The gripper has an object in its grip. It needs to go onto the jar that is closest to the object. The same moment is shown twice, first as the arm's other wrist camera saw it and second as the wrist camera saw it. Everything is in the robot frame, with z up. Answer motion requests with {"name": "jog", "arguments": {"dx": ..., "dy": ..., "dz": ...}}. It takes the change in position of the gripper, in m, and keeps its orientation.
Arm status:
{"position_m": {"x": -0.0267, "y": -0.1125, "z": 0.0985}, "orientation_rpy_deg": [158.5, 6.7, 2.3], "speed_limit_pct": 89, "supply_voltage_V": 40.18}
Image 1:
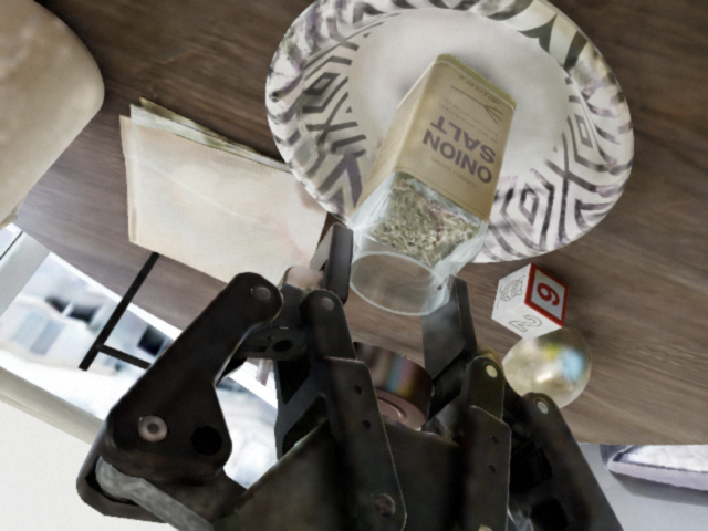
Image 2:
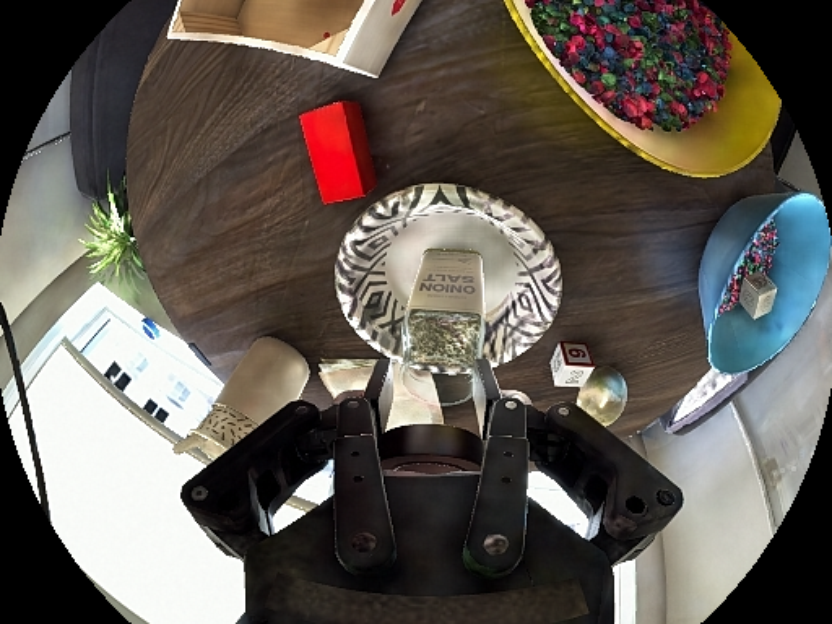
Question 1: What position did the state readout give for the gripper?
{"x": -0.0267, "y": -0.1125, "z": 0.0985}
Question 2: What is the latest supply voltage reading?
40.18 V
